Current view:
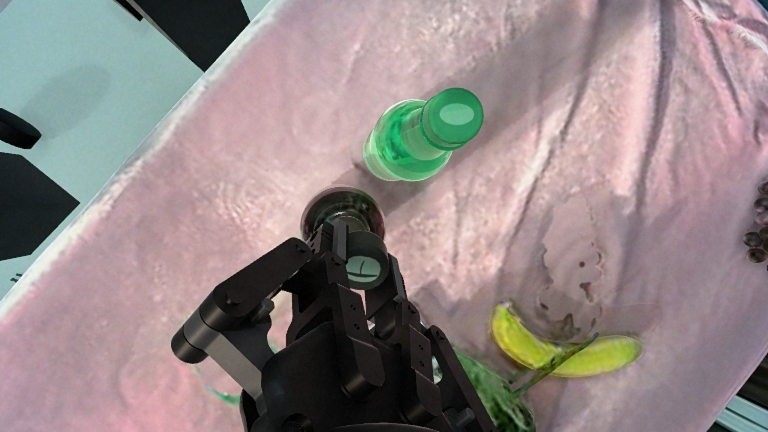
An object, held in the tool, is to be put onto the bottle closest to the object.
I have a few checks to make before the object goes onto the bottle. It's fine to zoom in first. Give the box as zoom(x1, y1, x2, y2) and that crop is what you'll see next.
zoom(310, 200, 410, 300)
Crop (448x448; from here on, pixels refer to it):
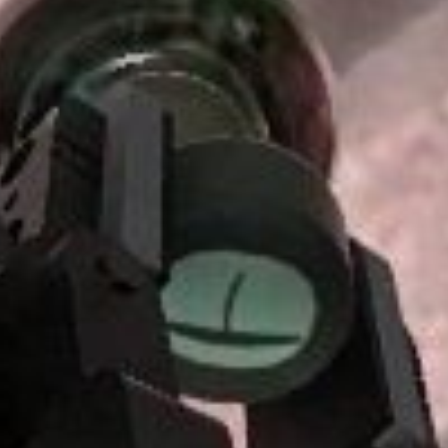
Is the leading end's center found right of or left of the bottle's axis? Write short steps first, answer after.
Leading end at (227, 234), bottle at (166, 170)
Gap along the axis ≈ 32.8 mm
Pushed straight on, it lands at (207, 201)
Its miss has a component of 41.0 px right
Scale that way ≈ 7.2 px/mm
Offset = 41.0 / 7.2 = 5.7 mm
=> right
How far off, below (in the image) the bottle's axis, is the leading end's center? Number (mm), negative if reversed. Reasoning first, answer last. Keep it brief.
Leading end at (227, 234), bottle at (166, 170)
Gap along the axis ≈ 32.8 mm
Pushed straight on, it lands at (207, 201)
Its miss has a component of 32.2 px down in the image
Scale that way ≈ 7.16 px/mm
Offset = 32.2 / 7.16 = 4.5 mm
=> +4.5
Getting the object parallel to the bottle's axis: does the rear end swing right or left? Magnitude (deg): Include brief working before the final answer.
Leading end at (227, 234)
10 mm back along its center line: (230, 283)
If it were straight, that would be at (235, 245)
The difference has a component of 4.2 px left
At about 8.59 px/mm, that's 4.2 / 8.59 = 0.5 mm
Its rear end leans asin(0.5 / 10) = 3° that way, so its leading end points right
=> right, 3 deg
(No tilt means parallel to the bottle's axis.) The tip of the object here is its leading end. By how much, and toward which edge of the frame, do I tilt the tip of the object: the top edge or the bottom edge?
27° toward the bottom edge
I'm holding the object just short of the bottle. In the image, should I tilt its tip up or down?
Down
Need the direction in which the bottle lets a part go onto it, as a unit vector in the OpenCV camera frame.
[-0.14, -0.05, 0.99]
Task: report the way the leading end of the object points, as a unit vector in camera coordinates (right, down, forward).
[-0.08, -0.50, 0.86]
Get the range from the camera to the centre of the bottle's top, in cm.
25.0 cm
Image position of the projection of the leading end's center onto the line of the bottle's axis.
(180, 197)
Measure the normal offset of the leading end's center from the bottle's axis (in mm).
7.3 mm
